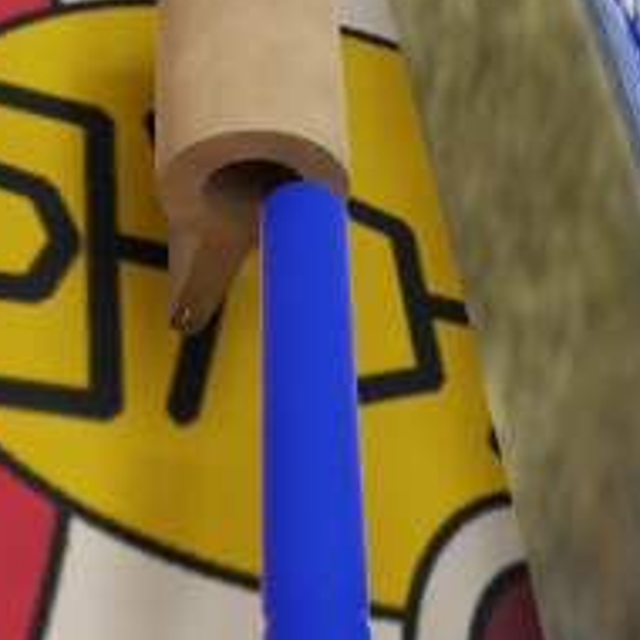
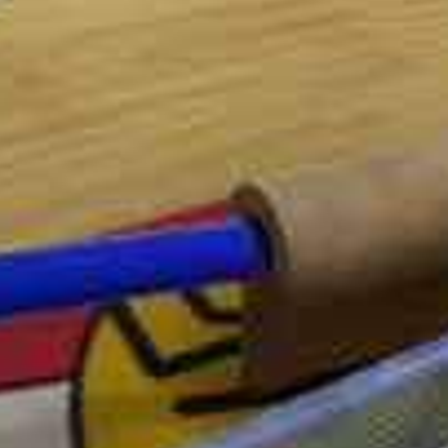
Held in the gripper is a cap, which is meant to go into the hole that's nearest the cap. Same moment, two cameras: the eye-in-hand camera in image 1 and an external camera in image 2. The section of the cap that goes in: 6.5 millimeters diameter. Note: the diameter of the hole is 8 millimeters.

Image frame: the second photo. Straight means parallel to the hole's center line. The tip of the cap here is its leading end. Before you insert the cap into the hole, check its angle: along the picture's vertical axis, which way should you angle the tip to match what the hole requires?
Up
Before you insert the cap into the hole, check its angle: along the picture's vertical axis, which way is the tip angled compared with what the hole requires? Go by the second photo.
Down
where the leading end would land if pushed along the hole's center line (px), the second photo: [272, 242]
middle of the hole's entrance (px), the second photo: [257, 249]
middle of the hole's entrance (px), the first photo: [254, 191]
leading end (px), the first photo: [303, 209]
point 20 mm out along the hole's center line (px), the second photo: [90, 292]
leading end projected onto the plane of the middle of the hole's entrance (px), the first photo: [301, 175]
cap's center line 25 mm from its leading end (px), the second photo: [20, 283]
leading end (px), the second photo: [245, 249]
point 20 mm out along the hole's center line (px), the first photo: [263, 419]
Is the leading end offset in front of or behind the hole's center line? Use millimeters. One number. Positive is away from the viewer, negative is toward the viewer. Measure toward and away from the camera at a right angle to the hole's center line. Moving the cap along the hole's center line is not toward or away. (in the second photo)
-4.0
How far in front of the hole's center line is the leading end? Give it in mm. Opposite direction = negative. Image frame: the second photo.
4.0
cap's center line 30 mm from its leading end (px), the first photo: [314, 568]
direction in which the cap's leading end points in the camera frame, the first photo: [-0.08, -0.78, 0.62]
